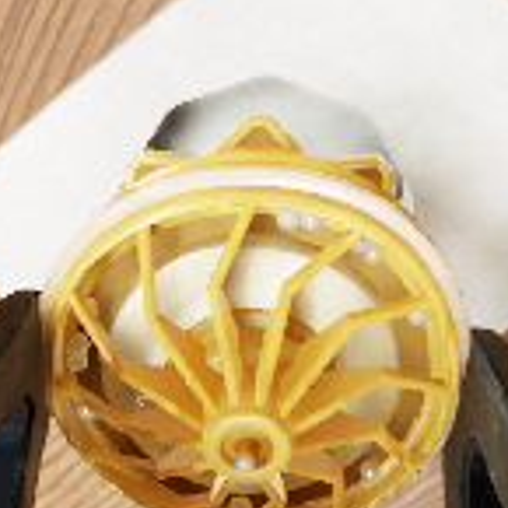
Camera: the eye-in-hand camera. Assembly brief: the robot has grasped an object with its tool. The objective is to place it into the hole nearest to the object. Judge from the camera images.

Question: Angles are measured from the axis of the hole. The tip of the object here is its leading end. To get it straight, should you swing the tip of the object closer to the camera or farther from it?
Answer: farther
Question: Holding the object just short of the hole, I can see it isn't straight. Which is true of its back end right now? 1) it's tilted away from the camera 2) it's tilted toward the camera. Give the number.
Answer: 1
